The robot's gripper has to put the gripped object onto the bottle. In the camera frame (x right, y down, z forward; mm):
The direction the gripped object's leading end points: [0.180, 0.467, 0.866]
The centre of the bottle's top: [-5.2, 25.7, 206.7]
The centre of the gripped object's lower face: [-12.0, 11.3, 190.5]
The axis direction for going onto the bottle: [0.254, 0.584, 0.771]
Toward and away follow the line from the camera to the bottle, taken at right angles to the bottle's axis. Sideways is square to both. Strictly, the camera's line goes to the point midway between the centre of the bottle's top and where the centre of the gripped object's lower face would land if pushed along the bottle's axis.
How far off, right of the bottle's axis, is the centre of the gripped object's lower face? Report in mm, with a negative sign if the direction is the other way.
-0.3
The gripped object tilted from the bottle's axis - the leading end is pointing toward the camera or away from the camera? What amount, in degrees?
away, 10°
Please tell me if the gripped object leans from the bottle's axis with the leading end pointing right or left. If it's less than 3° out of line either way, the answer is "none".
none
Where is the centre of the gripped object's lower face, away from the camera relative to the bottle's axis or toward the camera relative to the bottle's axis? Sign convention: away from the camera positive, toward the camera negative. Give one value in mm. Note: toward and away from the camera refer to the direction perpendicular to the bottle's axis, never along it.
2.0
